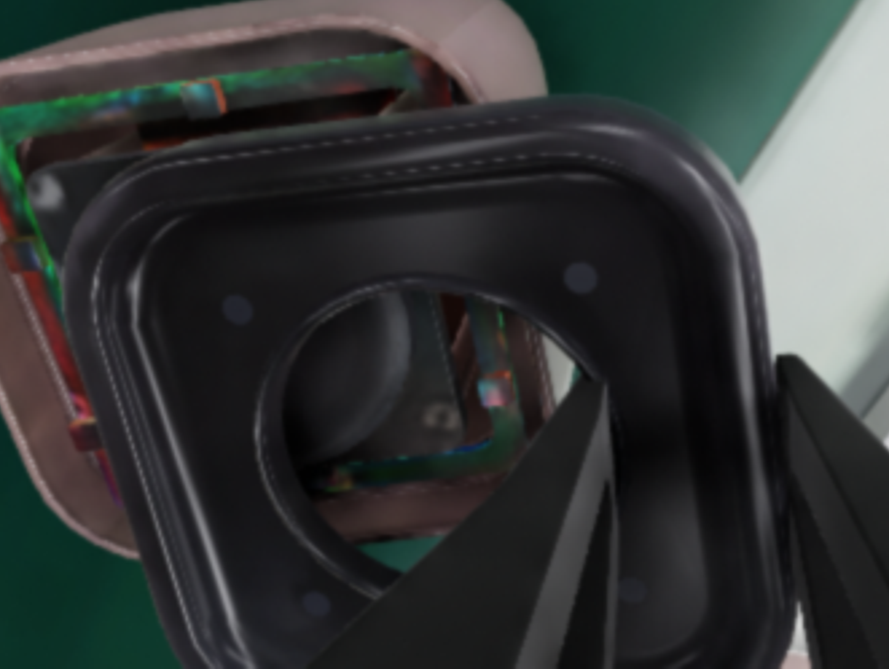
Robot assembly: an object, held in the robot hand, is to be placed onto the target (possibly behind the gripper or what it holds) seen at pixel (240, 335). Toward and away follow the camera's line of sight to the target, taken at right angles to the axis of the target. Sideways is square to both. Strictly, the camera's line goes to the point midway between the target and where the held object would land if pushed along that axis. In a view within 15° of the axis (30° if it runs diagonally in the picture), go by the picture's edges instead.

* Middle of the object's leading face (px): [449, 433]
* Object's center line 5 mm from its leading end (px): [437, 455]
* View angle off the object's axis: 37°
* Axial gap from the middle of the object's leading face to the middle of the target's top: 6 mm
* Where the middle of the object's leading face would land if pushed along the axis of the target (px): [459, 405]
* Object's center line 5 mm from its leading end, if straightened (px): [441, 457]
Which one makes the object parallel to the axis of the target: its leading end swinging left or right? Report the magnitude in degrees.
Left, 6°
